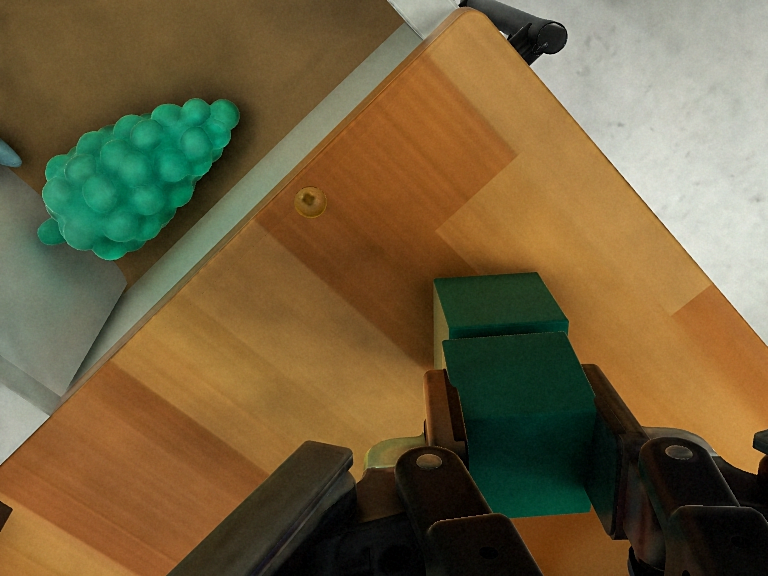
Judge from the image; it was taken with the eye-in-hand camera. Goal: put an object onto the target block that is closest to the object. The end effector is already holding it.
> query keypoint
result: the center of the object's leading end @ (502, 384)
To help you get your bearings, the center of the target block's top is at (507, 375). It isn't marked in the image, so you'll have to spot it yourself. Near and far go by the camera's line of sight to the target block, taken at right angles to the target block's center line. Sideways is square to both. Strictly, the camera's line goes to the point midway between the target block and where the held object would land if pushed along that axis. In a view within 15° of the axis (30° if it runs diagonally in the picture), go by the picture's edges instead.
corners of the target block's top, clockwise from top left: (449, 327), (570, 320), (560, 420), (448, 427)
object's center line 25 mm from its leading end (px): (523, 455)
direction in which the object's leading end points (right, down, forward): [-0.04, -0.49, 0.87]
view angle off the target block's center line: 34.9 deg
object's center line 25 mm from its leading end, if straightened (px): (527, 448)
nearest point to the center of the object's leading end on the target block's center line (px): (510, 383)
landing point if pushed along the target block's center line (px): (498, 376)
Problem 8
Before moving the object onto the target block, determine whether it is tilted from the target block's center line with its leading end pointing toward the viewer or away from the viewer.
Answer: toward
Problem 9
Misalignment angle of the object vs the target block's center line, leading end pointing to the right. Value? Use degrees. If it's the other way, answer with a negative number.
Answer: 3.2
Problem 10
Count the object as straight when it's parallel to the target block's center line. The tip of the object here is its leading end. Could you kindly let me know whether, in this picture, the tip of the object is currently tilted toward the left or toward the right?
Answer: The tip is tilted toward the right.
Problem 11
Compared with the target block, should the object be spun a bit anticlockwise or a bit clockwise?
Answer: clockwise
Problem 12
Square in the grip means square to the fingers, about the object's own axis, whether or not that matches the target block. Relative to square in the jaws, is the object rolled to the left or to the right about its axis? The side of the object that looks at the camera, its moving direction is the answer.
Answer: left
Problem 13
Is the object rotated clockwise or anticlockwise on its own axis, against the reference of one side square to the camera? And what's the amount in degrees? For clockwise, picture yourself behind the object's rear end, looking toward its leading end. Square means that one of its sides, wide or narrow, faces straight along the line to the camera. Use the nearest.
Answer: clockwise, 14.6 deg
